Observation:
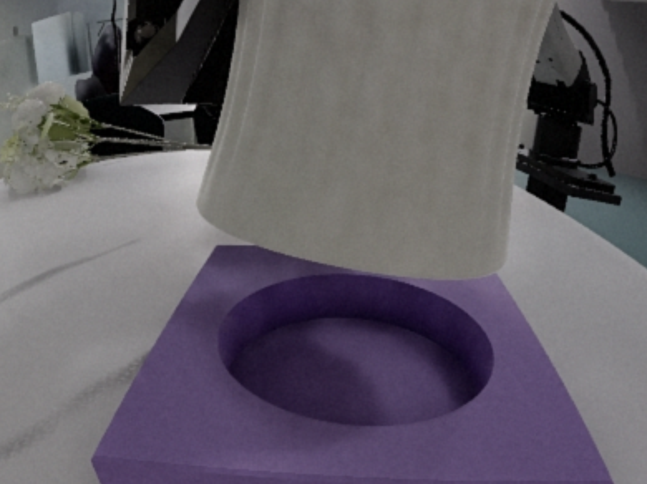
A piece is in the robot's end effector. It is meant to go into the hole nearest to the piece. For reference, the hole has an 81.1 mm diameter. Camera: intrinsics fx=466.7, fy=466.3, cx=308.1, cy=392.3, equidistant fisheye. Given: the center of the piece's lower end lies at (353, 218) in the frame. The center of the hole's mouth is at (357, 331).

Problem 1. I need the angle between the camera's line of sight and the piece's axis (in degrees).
76°

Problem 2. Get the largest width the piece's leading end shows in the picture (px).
313 px

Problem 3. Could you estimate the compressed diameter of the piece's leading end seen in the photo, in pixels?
81 px

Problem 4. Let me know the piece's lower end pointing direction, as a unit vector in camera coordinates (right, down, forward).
[-0.14, 0.80, 0.59]

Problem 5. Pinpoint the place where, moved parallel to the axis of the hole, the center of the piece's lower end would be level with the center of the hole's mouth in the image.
(345, 334)

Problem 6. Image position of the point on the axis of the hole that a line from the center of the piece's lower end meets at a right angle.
(367, 216)

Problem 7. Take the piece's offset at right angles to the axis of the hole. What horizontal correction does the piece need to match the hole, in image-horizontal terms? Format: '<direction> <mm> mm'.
right 3 mm

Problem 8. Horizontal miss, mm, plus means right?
-3 mm

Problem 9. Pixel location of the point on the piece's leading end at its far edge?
(356, 190)

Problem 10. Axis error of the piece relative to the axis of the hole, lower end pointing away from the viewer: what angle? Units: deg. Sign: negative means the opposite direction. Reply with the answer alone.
-3

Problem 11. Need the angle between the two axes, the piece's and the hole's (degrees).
7°
